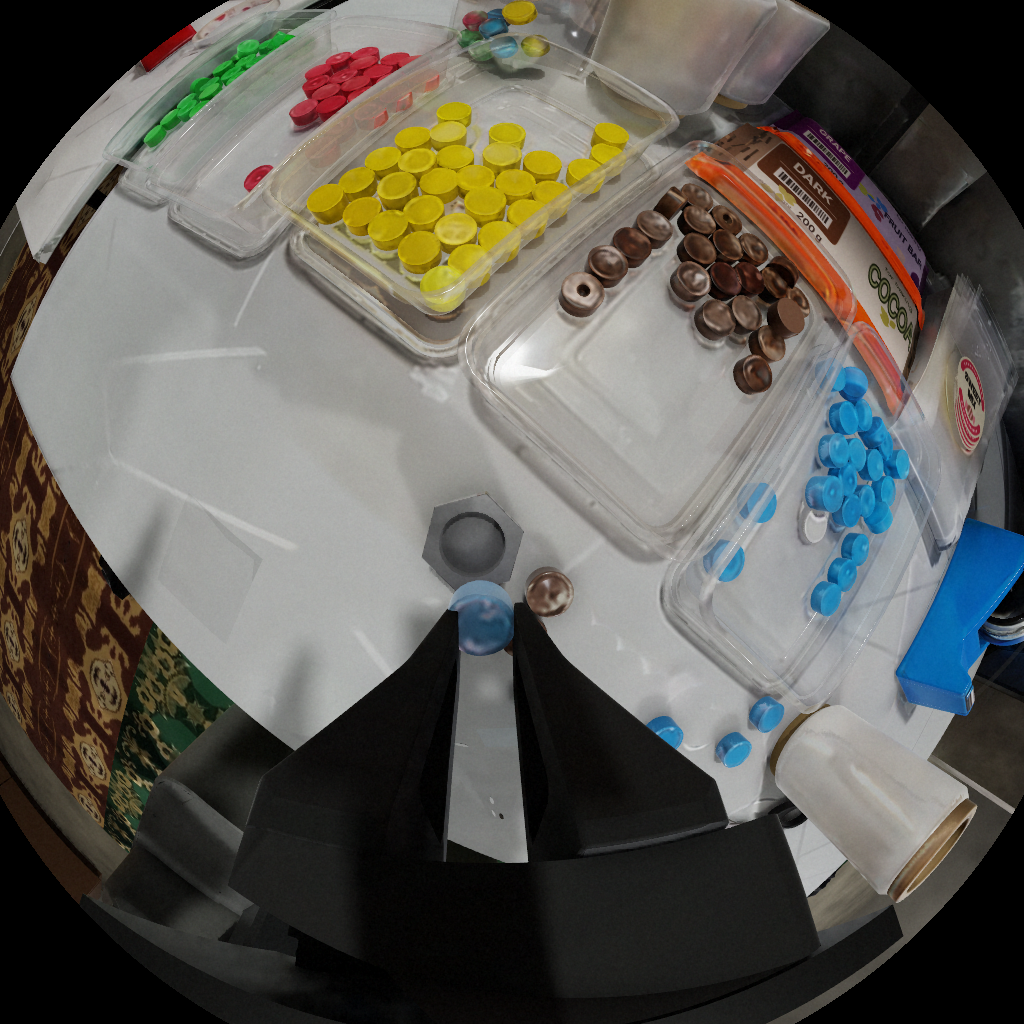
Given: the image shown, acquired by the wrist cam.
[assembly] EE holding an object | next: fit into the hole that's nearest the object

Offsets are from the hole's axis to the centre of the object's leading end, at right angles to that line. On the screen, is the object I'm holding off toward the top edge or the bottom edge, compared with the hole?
bottom
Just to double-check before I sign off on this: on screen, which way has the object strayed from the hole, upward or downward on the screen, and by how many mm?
Downward, 16 mm
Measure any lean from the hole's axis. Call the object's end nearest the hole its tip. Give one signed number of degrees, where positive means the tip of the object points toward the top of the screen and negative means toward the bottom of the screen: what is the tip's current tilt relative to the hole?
6
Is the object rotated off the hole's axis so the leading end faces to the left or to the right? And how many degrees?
1 degree right
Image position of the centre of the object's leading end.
x=481, y=609
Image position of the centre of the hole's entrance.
x=472, y=545
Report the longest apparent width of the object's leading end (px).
64
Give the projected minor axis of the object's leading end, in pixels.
57
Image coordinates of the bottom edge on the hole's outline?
x=472, y=577
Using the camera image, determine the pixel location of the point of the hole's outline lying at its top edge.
x=471, y=511
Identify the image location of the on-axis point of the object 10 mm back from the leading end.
x=480, y=624
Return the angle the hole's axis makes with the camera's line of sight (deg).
9
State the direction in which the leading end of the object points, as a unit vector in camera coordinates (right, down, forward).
[-0.05, -0.19, 0.98]
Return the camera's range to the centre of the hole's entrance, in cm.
14.0 cm
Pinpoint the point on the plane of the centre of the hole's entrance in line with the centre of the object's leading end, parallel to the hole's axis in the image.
x=481, y=589
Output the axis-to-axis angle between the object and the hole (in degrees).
6
